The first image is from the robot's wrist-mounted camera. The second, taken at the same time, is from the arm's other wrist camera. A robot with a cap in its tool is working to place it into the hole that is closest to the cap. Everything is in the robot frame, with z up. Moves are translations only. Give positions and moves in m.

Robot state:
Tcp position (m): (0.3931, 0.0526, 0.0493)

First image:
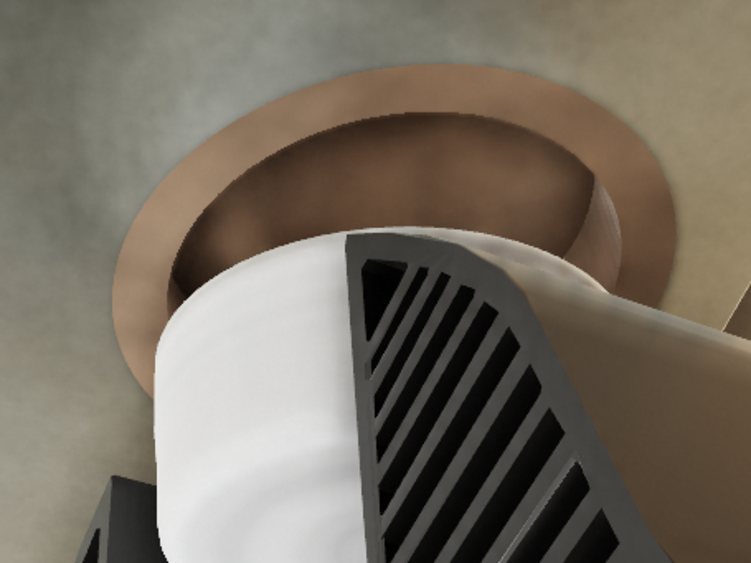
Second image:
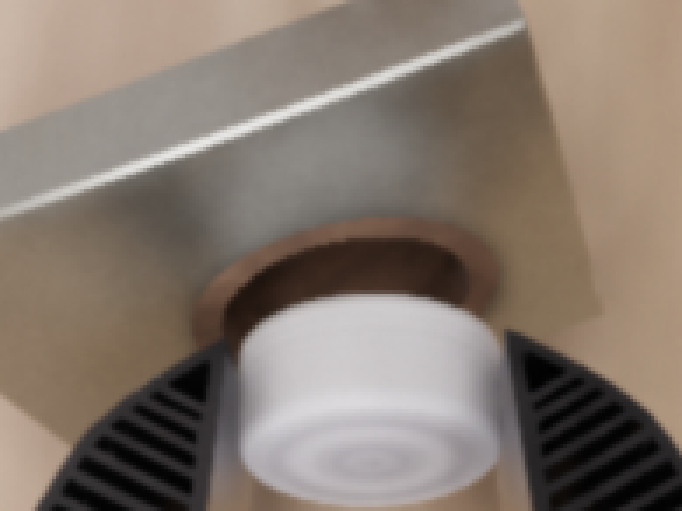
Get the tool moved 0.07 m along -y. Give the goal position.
(0.3931, -0.0174, 0.0493)
